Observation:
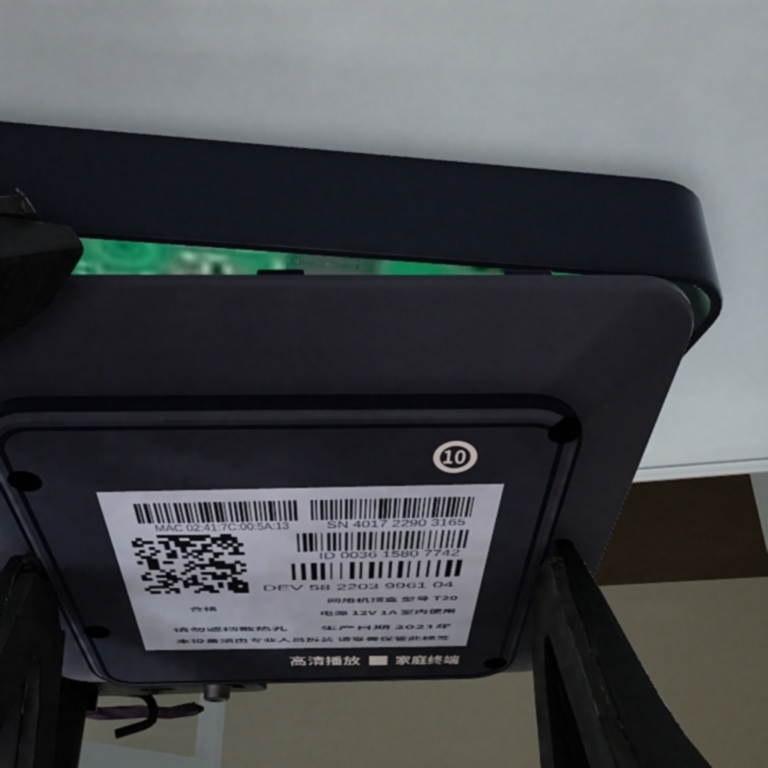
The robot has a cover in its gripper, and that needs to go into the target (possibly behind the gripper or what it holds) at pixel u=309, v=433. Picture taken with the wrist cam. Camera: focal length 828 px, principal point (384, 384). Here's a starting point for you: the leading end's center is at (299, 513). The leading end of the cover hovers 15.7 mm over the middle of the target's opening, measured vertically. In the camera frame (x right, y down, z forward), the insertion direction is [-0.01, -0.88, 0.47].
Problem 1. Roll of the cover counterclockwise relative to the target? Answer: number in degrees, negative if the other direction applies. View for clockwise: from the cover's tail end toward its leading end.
5
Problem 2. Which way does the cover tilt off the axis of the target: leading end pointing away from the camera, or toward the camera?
away
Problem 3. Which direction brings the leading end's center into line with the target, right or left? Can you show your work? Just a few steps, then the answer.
Leading end at (299, 513), target at (309, 433)
Gap along the axis ≈ 15.7 mm
Pushed straight in, it lands at (303, 430)
Its miss has a component of 6.8 px left
Scale that way ≈ 5.56 px/mm
Offset = 6.8 / 5.56 = 1.2 mm
Answer: right
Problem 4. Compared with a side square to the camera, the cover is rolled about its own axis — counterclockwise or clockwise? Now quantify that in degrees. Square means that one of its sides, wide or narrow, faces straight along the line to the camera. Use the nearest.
counterclockwise, 4°
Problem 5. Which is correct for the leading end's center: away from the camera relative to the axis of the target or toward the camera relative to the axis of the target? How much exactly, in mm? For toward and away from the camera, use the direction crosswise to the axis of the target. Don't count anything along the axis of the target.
toward, 1.5 mm
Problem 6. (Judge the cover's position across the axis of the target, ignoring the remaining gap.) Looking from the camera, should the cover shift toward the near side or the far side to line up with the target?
Far side
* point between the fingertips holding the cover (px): (297, 569)
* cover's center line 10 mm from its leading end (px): (297, 564)
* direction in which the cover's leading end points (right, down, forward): [-0.04, -0.72, 0.70]
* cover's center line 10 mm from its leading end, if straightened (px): (296, 571)
